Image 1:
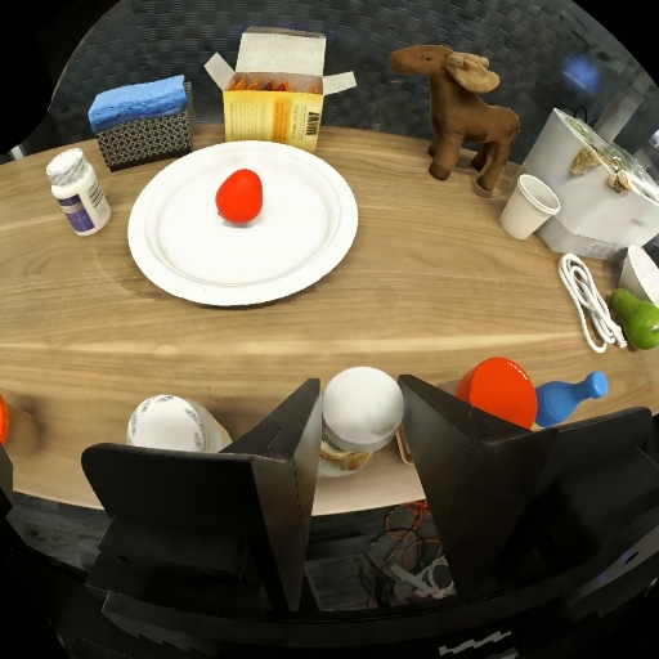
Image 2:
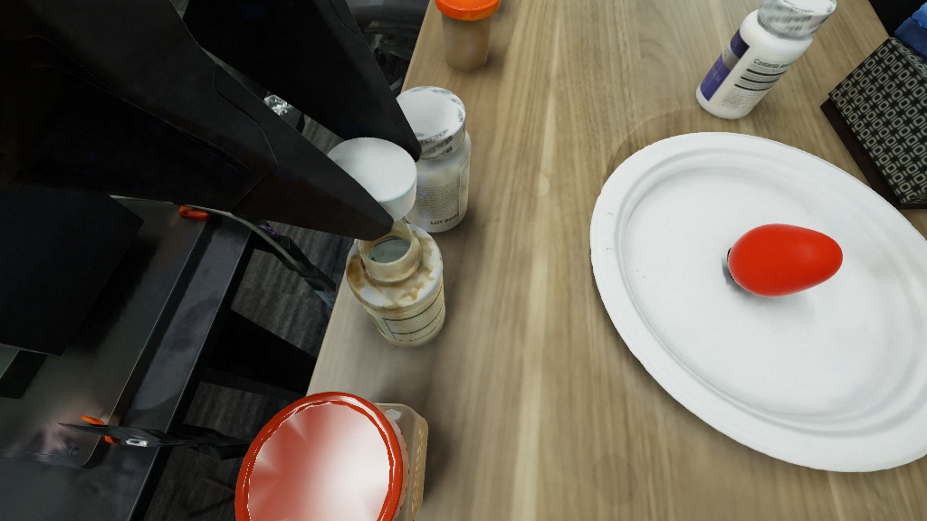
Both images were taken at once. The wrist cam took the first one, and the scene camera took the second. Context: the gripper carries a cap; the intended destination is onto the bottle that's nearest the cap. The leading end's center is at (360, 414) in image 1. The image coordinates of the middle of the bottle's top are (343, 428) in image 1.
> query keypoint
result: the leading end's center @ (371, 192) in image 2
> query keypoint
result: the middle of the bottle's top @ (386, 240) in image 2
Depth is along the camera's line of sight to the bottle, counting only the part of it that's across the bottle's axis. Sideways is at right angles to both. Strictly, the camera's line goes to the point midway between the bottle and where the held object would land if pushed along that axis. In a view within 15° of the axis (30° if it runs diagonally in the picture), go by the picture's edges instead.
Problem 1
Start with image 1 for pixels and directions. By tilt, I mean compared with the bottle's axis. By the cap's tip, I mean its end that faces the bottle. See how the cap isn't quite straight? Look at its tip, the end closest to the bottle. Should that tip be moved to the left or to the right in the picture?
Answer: Left
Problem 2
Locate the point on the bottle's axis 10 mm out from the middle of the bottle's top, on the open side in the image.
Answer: (348, 425)
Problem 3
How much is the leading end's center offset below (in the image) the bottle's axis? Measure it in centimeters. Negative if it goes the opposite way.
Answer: -0.03
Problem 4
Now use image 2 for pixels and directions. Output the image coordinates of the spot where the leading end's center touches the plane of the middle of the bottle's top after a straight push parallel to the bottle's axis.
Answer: (387, 239)
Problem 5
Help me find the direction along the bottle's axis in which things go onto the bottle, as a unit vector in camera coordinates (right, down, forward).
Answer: [-0.02, 0.44, 0.90]
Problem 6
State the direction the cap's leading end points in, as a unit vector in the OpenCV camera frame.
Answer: [-0.21, 0.54, 0.81]
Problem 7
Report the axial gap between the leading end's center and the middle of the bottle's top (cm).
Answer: 3.04 cm
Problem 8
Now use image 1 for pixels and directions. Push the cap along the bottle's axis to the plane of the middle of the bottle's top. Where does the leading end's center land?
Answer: (343, 427)
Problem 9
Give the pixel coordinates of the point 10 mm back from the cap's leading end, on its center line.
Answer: (362, 404)
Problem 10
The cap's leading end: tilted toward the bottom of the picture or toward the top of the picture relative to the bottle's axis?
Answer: Down
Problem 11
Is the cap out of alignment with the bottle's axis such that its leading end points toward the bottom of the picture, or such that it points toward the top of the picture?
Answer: Down
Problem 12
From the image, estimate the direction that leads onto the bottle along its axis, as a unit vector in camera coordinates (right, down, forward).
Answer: [-0.16, 0.43, 0.89]
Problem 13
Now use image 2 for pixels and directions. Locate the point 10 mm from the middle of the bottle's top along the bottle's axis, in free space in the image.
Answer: (381, 226)
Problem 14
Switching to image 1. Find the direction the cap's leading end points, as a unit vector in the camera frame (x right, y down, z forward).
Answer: [0.02, 0.56, 0.83]
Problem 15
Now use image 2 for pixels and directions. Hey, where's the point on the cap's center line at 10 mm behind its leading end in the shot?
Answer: (371, 168)
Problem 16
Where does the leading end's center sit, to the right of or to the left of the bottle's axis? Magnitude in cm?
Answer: Right, 0.04 cm
